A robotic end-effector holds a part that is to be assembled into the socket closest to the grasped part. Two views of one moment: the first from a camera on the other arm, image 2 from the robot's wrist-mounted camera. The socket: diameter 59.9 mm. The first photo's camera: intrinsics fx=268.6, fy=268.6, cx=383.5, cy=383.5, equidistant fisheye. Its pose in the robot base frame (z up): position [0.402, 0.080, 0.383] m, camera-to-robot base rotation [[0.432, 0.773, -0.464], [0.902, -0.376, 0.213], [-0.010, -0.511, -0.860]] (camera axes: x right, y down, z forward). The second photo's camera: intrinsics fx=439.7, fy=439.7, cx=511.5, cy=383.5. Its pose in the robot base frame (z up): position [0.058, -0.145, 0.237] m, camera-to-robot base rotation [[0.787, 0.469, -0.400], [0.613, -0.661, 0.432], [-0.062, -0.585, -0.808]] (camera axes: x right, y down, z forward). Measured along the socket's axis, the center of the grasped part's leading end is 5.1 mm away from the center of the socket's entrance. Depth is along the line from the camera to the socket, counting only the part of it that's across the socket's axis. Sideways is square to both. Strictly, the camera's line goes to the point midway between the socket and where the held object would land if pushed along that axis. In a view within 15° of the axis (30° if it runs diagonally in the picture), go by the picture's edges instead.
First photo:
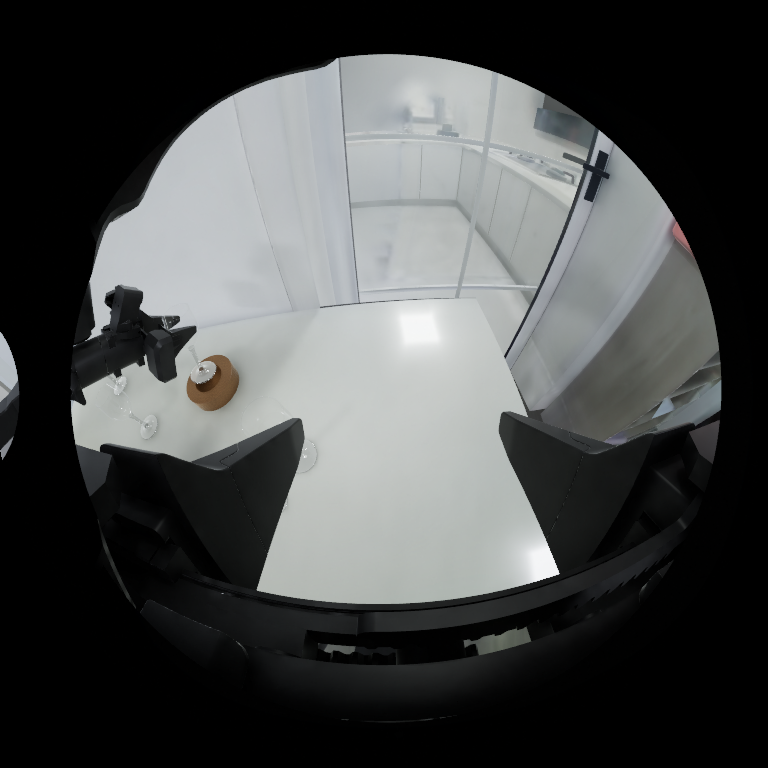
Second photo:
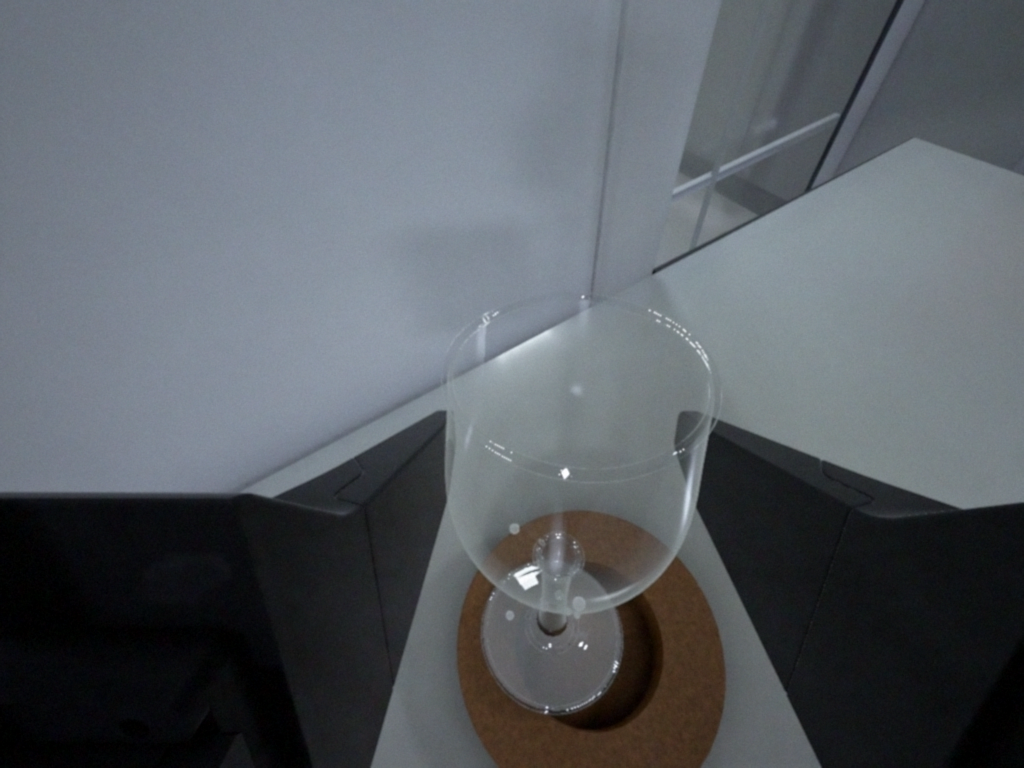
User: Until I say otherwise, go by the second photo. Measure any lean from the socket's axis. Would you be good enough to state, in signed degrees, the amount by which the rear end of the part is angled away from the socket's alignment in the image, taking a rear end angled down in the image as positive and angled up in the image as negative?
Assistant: -11°
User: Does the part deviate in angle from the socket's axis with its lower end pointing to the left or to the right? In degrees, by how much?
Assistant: 2° left
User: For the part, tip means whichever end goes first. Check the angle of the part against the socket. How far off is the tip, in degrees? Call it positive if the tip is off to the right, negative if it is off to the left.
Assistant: -2°
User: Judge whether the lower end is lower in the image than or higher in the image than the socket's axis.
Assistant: higher
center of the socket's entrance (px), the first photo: (208, 377)
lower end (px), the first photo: (203, 372)
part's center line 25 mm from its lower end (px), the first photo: (198, 363)
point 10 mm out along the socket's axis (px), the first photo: (205, 375)
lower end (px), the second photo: (551, 629)
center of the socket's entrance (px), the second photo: (586, 638)
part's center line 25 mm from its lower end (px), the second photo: (553, 605)
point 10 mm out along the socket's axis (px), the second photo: (588, 635)
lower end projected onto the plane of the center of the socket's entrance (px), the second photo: (550, 631)
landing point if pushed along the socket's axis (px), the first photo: (204, 374)
